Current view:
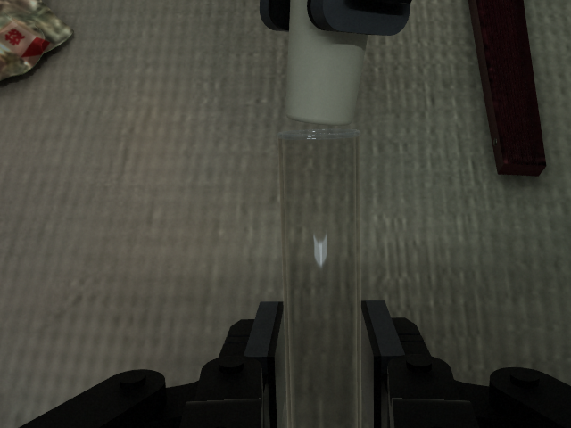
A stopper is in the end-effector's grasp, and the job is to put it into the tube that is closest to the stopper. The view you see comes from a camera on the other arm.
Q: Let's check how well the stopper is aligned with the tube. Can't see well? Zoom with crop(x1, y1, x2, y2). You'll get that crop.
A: crop(220, 0, 390, 170)
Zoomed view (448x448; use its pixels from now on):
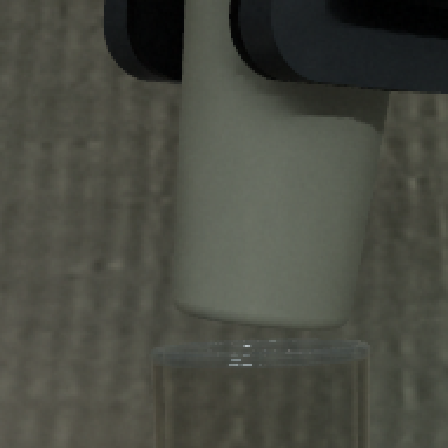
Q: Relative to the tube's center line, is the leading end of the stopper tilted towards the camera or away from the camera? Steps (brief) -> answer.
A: If it were straight, the stopper would be seen about 87° from end-on
It's seen about 85° from end-on
Its rear end leans 87 - 85 = 2° towards the camera, so its leading end points away from the camera
Final answer: Away
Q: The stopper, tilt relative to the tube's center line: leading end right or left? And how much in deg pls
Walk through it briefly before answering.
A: Leading end at [259, 319]
20 mm back along its center line: [284, 94]
If it were straight, that would be at [255, 94]
The difference has a component of 28.9 px right
At about 11.3 px/mm, that's 28.9 / 11.3 = 2.6 mm
Its rear end leans asin(2.6 / 20) = 7° that way, so its leading end points left
Final answer: Left, 7°
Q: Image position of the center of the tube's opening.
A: [259, 346]
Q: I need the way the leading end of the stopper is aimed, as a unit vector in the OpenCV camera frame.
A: [-0.10, 0.96, 0.25]
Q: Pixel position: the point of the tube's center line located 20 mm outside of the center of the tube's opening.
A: [255, 122]
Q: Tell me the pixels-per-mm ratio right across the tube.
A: 10.9
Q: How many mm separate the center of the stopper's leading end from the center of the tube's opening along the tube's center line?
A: 2.4 mm
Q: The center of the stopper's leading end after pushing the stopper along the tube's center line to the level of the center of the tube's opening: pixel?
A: [260, 346]
